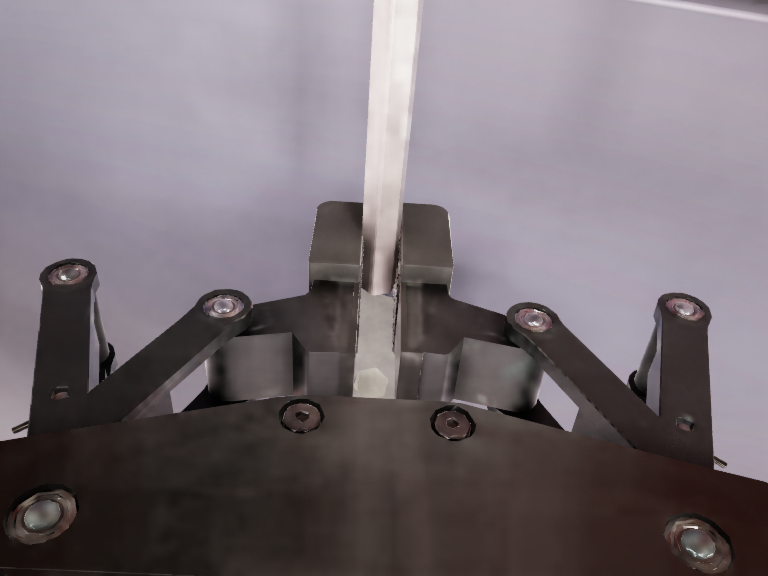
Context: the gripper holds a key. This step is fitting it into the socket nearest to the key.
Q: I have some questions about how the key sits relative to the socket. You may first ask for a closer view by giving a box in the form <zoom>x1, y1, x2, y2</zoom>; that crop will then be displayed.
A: <zoom>210, 90, 590, 470</zoom>
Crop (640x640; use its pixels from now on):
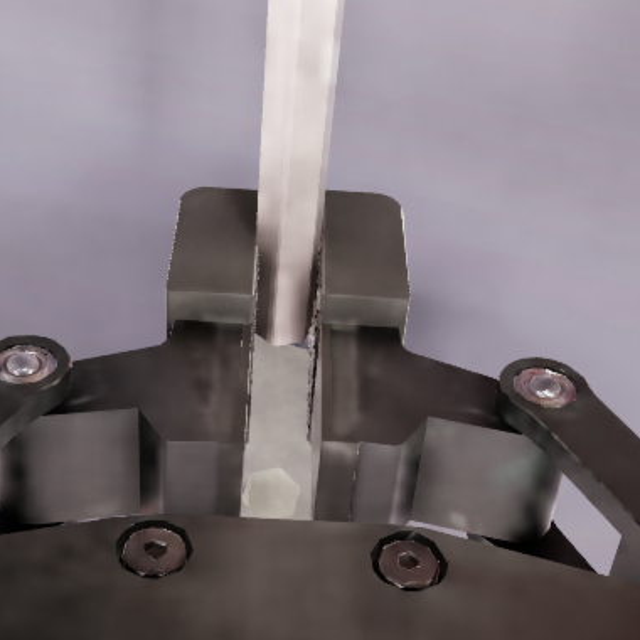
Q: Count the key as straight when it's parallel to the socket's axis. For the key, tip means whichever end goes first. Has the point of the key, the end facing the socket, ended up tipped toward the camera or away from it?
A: Toward the camera
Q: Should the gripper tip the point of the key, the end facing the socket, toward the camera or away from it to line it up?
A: Away from it
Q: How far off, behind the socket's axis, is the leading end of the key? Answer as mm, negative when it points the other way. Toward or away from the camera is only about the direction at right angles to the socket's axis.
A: 3.9
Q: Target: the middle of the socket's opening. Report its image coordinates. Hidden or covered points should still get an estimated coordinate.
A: (271, 494)
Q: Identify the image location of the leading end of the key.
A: (281, 327)
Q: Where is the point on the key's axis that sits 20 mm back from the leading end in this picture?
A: (294, 163)
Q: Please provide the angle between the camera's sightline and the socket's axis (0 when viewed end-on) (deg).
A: 21.9 degrees
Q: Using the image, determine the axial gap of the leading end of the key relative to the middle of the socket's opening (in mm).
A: 34.1 mm
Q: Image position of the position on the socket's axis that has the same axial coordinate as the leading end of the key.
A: (282, 362)
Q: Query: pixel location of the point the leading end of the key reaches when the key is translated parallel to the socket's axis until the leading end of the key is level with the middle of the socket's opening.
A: (270, 464)
